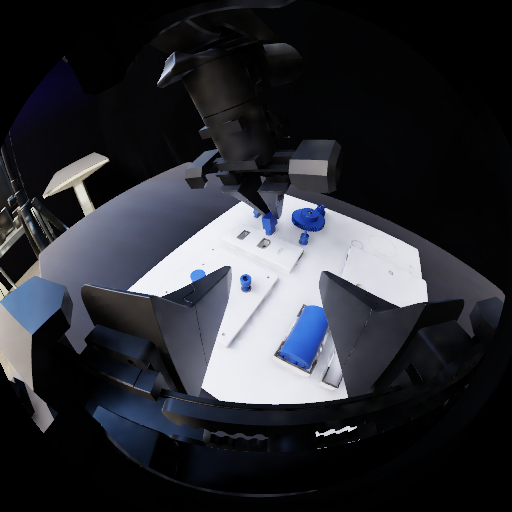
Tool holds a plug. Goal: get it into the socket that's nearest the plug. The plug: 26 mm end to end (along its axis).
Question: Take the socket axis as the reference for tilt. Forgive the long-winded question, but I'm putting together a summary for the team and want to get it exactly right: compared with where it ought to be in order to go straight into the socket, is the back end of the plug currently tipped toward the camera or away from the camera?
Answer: Away
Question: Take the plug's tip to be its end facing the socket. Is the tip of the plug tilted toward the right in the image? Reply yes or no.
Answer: yes
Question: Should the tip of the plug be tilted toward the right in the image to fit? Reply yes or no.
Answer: no
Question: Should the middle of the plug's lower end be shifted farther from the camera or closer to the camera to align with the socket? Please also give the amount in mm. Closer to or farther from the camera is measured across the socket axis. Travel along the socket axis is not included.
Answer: Can't tell exactly from this view: probably between 2.0 mm closer and 8.0 mm farther. A closer look or another angle would help.
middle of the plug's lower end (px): (271,232)
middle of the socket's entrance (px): (264,243)
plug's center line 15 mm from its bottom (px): (270,223)
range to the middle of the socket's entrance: 28.0 cm
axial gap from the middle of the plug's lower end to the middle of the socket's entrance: 22.4 mm
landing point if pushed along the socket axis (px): (270,244)
